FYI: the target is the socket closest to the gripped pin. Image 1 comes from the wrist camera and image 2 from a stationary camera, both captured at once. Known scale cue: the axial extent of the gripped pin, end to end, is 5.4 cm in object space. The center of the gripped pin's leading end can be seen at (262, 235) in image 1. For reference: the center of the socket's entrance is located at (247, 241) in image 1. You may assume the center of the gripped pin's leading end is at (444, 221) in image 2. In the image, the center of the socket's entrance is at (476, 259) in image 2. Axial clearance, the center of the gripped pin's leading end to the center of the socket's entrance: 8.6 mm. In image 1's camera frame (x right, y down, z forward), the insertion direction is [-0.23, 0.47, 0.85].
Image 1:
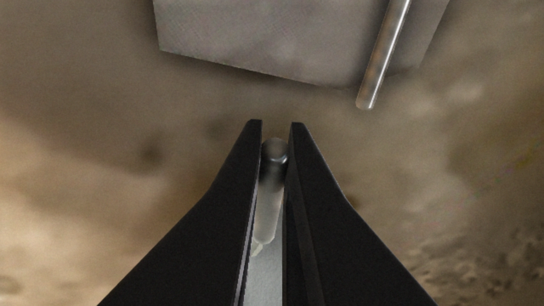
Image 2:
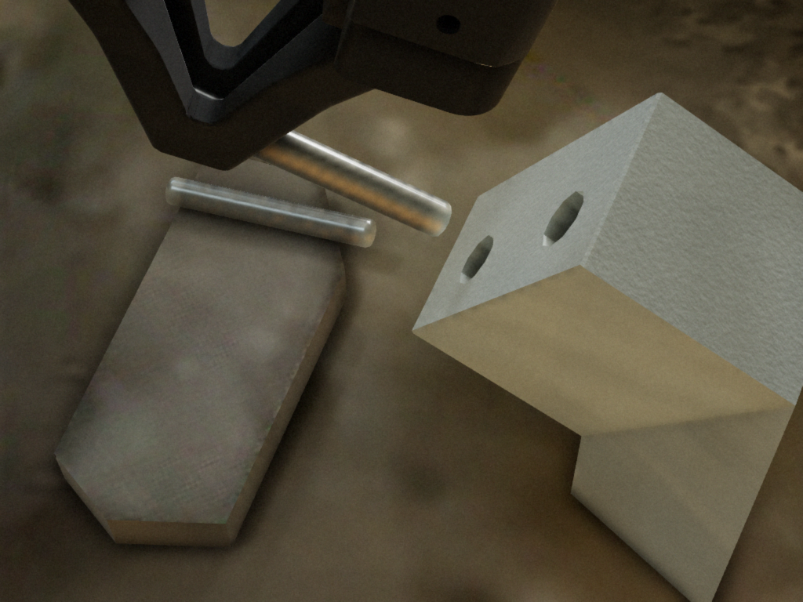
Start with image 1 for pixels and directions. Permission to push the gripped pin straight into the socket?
No. Tilt the gripped pin's tail end 10° to the right, pivoting on its leading end. Shift the gripped pin 3.4 mm to the left. Then slide it straight in.
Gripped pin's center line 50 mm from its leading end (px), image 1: (274, 157)
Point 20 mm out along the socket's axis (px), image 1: (260, 220)
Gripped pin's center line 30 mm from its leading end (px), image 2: (301, 156)
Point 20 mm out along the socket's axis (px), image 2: (388, 202)
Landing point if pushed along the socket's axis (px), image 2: (481, 245)
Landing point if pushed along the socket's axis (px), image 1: (257, 243)

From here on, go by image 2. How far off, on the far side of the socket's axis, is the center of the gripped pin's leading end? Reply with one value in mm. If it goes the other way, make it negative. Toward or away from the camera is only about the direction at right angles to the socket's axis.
2.1

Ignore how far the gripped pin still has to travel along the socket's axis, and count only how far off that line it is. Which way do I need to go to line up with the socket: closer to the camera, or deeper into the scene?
Closer to the camera.
